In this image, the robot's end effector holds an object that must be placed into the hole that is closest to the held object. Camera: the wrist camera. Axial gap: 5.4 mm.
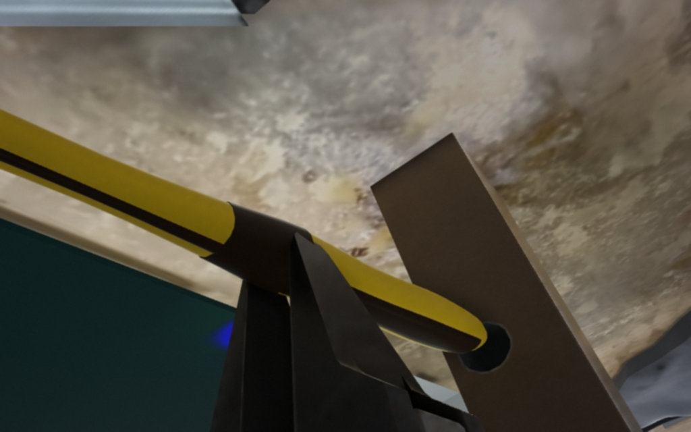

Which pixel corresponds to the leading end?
(477, 340)

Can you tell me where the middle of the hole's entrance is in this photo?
(484, 347)

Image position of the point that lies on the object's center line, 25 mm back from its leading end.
(421, 316)

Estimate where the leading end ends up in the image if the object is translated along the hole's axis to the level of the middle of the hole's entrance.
(485, 346)

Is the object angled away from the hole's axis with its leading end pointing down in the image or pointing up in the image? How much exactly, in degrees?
1.5° up

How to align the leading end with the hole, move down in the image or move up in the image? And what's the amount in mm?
0.2 mm down

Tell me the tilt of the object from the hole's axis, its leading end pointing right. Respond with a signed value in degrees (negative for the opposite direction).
7.4

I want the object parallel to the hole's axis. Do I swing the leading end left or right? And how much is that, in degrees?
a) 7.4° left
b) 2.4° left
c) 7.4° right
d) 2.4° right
a
